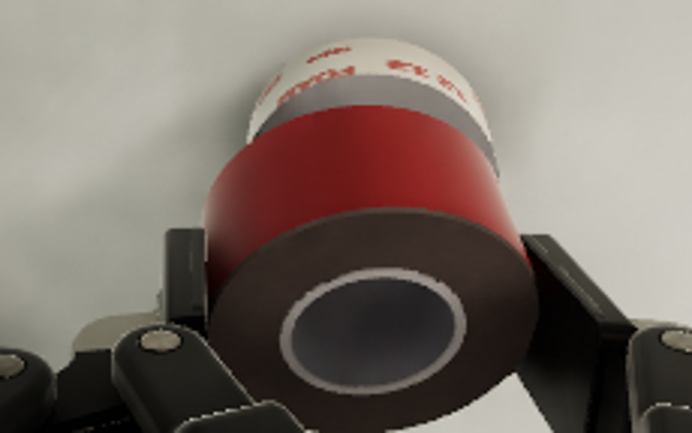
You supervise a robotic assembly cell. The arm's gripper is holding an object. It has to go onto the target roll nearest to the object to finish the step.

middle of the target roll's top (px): (368, 189)
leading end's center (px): (351, 224)
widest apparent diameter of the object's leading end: 301 px
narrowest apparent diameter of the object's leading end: 217 px
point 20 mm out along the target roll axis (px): (371, 253)
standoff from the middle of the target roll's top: 6.1 mm
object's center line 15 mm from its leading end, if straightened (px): (352, 274)
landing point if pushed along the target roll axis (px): (351, 205)
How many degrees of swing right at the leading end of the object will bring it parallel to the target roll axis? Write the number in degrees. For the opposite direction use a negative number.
7
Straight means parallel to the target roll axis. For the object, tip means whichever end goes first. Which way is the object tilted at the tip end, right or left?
Left
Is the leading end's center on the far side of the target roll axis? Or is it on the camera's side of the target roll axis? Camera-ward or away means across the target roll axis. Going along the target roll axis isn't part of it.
far side
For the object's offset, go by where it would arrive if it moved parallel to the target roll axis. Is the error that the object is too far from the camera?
Yes
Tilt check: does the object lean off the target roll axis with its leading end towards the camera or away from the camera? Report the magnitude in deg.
10 deg towards
